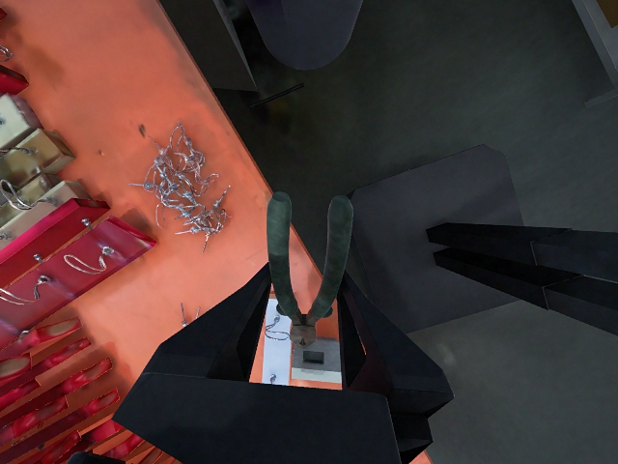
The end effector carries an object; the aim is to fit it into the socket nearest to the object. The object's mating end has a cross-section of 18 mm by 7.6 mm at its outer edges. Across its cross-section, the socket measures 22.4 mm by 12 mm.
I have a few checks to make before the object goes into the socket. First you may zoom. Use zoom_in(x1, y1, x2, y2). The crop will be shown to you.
zoom_in(260, 290, 360, 390)
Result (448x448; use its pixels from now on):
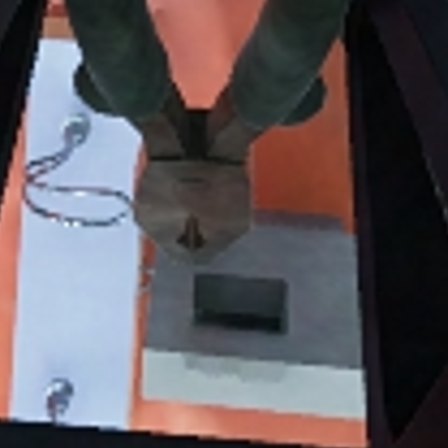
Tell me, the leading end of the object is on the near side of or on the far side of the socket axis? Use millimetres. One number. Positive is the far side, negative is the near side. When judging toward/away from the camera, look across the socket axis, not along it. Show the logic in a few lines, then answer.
Leading end at [190, 253], socket at [240, 302]
Gap along the axis ≈ 13.9 mm
Pushed straight in, it lands at [188, 288]
Its miss has a component of 6.9 px to the far side
Scale that way ≈ 4.46 px/mm
Offset = 6.9 / 4.46 = 1.5 mm
Answer: 1.5
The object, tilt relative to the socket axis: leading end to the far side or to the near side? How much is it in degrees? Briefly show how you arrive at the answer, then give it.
Leading end at [190, 253]
50 mm back along its center line: [197, 147]
If it were straight, that would be at [200, 104]
The difference has a component of 40.3 px to the near side
At about 4.45 px/mm, that's 40.3 / 4.45 = 9.1 mm
Its back end leans asin(9.1 / 50) = 10° that way, so its leading end points to the far side
Answer: 10 degrees to the far side
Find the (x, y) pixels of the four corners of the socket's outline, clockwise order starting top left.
[194, 271], [287, 280], [288, 335], [190, 325]
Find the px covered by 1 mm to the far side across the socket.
4.5
